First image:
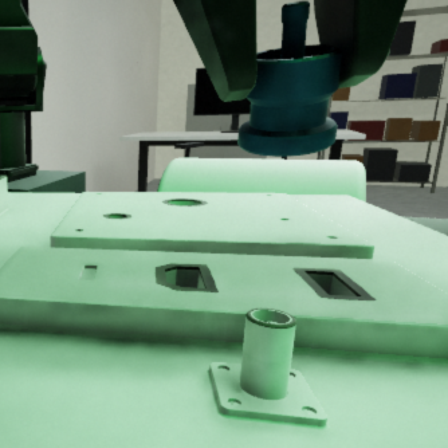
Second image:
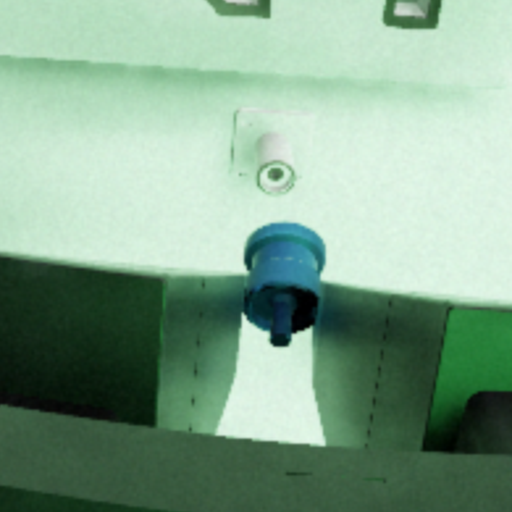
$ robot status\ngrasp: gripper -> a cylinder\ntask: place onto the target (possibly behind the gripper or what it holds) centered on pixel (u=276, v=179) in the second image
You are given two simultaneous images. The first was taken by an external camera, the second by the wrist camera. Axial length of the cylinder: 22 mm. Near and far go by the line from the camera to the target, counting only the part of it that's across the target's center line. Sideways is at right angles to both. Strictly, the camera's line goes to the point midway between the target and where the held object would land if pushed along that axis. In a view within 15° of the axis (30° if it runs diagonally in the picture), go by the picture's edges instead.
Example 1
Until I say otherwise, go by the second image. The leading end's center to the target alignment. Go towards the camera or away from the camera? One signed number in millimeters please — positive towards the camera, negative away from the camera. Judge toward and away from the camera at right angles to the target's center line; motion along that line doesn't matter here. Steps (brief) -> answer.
The second image: leading end at (285, 248), target at (276, 179)
The first image: leading end at (284, 143), target at (271, 316)
Let g be the gap along the axis, d the offset away from the second image's camera, and s the offset to the right in the second image
s ≈ -0.1 mm
In the second image it looks 12.7 mm out along the axis: 0.46 g + 0.89 d = 12.7
In the first image it looks 29.8 mm out along the axis: 0.93 g - 0.33 d + 0.17 s = 29.8
Solving: g = 31.4 mm, d = -1.9 mm
Answer: -1.9
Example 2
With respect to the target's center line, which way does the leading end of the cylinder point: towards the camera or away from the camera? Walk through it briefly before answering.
Leading end at (285, 248)
20 mm back along its center line: (280, 332)
If it were straight, that would be at (293, 312)
The difference has a component of 20.6 px away from the camera
At about 4.89 px/mm, that's 20.6 / 4.89 = 4.2 mm
Its back end leans asin(4.2 / 20) = 12° that way, so its leading end points towards the camera
Answer: towards
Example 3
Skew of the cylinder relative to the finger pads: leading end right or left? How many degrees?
left, 1°
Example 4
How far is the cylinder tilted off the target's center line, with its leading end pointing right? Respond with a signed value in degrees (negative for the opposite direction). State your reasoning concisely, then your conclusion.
Leading end at (285, 248)
20 mm back along its center line: (280, 332)
If it were straight, that would be at (293, 312)
The difference has a component of 15.5 px left
At about 6.13 px/mm, that's 15.5 / 6.13 = 2.5 mm
Its back end leans asin(2.5 / 20) = 7° that way, so its leading end points right
Answer: +7
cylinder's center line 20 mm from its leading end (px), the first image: (295, 17)
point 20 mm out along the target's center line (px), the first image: (282, 210)
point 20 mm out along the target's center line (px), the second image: (282, 226)
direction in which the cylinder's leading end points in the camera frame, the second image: [0.05, -0.54, 0.84]
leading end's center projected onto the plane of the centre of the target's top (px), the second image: (274, 171)
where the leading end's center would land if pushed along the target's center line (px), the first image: (265, 312)
